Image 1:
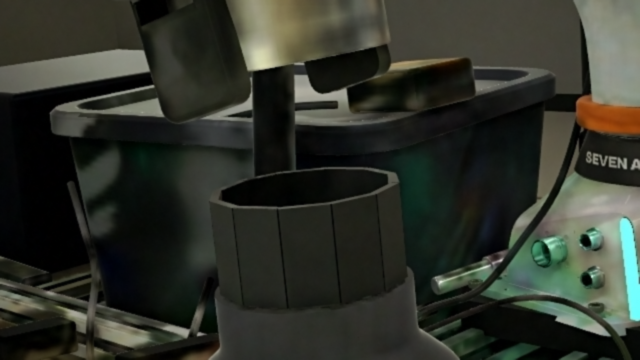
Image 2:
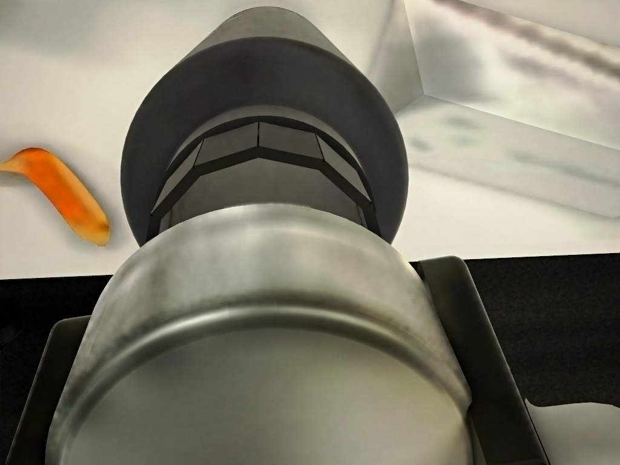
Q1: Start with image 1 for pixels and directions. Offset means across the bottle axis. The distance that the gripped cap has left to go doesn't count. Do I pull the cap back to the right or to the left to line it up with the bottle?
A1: right
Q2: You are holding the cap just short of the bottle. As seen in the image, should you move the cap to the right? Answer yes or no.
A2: Yes
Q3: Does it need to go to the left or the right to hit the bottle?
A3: right
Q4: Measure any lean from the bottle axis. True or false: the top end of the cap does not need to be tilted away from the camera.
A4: True
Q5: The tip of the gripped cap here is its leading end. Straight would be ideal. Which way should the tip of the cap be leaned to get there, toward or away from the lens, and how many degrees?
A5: Away from the lens, 4°
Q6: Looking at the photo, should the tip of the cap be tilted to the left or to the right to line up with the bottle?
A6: To the left.
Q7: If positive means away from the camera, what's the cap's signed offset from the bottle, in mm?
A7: +2 mm
